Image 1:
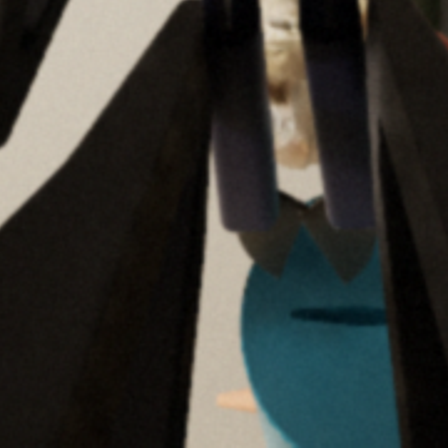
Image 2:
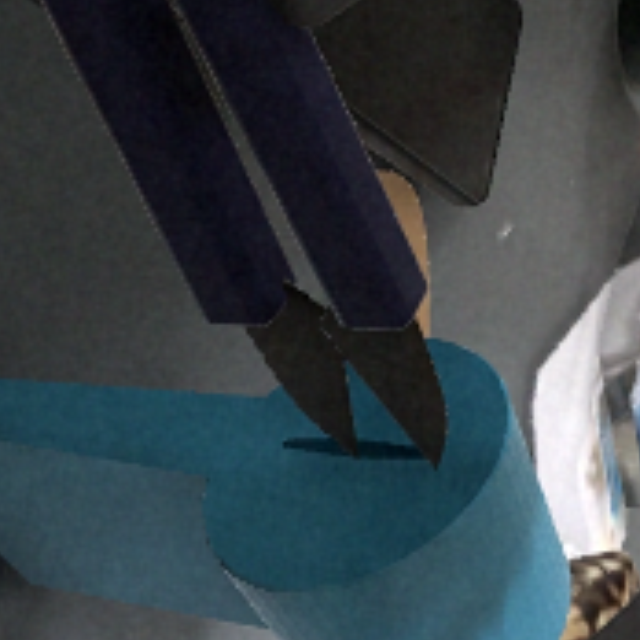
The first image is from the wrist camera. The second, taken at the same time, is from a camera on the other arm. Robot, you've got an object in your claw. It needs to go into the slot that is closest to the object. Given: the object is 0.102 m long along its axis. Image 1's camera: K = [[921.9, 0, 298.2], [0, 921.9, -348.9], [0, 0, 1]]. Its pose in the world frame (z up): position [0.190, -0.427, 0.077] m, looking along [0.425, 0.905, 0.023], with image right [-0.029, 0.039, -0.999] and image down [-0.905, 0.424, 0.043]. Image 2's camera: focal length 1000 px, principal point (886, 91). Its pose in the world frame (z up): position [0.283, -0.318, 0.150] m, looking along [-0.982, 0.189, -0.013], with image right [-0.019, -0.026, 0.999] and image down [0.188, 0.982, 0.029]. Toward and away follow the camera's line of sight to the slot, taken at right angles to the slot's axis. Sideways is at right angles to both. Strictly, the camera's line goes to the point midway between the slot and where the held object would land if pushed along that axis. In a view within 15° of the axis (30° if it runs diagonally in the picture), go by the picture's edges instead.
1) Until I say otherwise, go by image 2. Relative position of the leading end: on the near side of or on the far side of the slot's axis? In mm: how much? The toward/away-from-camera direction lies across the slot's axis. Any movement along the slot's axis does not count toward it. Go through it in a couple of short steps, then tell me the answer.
Image 2: leading end at (398, 464), slot at (362, 448)
Image 1: leading end at (312, 282), slot at (359, 315)
Let g be the gap along the axis, d the offset away from image 2's camera, and s the offset to the right in image 2
s ≈ 2.9 mm
In image 2 it looks -4.3 mm out along the axis: 0.65 g + 0.76 d - 0.01 s = -4.3
In image 1 it looks 4.5 mm out along the axis: 0.28 g - 0.69 d - 0.67 s = 4.5
Solving: g = 2.9 mm, d = -8.1 mm
=> Near side, 8.1 mm
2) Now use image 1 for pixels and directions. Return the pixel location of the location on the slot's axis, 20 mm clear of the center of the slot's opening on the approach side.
(358, 271)
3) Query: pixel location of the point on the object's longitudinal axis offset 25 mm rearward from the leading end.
(305, 224)
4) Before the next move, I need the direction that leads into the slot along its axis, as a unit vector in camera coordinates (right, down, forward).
[0.05, 0.78, 0.62]
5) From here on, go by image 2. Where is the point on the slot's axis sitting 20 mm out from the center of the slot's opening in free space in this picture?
(314, 359)
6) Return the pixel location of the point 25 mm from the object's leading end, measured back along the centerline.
(340, 346)
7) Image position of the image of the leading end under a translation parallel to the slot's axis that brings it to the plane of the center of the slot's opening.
(404, 477)
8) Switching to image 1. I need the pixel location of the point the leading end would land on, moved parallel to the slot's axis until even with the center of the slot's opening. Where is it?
(312, 288)
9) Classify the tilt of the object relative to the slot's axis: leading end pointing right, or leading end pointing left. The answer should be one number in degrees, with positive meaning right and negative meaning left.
0
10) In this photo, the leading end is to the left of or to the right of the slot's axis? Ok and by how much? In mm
Left, 7.5 mm
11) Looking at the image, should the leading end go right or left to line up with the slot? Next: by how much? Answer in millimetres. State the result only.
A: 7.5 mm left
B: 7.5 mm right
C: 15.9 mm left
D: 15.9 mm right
B
